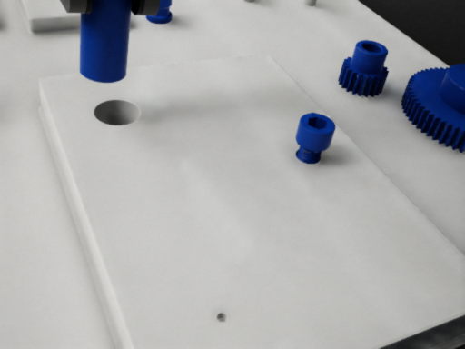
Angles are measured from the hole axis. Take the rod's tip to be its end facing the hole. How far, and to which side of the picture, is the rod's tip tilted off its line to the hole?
4° to the left

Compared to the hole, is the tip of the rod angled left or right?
Left.

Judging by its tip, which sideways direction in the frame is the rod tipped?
Left

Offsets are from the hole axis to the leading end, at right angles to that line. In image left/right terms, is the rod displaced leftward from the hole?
Yes

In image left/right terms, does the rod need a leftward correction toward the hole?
No

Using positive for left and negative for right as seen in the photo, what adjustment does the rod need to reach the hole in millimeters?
-4.8 mm

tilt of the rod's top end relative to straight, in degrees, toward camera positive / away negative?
-4°

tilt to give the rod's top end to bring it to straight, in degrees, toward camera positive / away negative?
+4°
